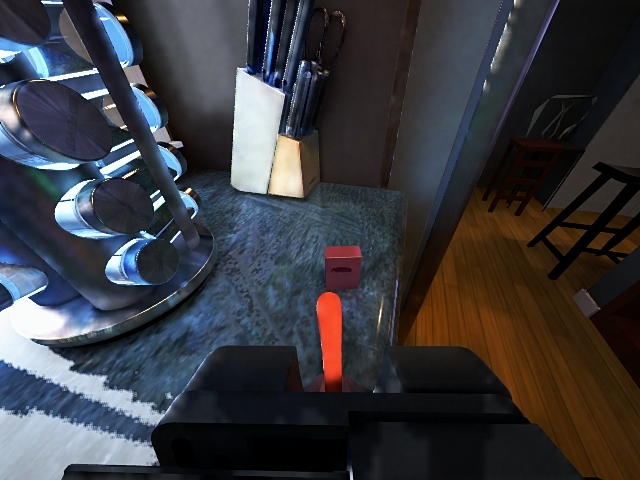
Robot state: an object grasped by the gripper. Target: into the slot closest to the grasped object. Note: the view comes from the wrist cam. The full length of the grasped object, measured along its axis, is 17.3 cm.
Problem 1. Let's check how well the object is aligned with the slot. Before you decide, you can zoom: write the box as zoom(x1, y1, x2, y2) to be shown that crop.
zoom(260, 240, 410, 390)
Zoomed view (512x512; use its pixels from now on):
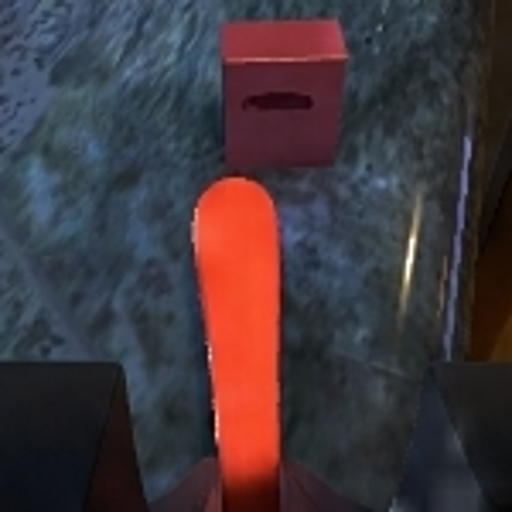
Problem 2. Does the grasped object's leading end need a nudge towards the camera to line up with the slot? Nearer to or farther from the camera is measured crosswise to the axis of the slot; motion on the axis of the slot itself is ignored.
No
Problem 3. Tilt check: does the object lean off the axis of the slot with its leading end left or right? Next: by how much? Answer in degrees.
0°
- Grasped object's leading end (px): (234, 182)
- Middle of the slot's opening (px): (277, 101)
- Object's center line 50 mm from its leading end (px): (247, 364)
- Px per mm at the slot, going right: 3.1
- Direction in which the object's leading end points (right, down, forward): [-0.02, -0.62, 0.79]
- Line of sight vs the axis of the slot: 46°
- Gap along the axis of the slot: 33.6 mm
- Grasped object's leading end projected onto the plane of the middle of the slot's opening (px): (228, 96)
